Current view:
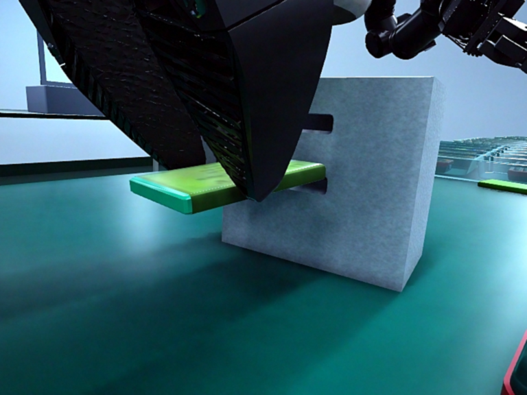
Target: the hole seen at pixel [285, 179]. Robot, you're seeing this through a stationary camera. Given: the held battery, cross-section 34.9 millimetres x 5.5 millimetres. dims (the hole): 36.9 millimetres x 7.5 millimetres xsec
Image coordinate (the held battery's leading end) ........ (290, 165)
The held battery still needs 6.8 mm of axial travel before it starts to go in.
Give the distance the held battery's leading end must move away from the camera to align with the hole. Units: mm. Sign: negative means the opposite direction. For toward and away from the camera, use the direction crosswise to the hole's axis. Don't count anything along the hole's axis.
+7.6

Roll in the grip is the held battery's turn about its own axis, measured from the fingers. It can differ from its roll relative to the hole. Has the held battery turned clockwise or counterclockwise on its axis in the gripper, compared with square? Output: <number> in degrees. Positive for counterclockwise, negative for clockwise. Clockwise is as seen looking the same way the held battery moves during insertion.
+1.1

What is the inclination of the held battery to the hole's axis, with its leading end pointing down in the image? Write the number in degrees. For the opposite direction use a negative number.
-0.1

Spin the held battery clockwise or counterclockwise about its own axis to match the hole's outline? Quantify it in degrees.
clockwise, 1.8 deg

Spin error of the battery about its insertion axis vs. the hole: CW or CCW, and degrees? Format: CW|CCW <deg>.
CCW 1.8

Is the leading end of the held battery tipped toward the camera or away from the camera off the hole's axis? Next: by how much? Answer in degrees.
toward, 16.6 deg

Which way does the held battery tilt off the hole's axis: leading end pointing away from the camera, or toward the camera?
toward
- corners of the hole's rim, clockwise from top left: (248, 165), (328, 176), (326, 195), (247, 182)
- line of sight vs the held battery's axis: 44.7 deg
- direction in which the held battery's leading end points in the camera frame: [0.74, -0.20, 0.64]
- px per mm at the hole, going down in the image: 2.4
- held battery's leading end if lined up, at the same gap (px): (276, 181)
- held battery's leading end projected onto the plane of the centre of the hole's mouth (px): (298, 164)
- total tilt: 16.6 deg
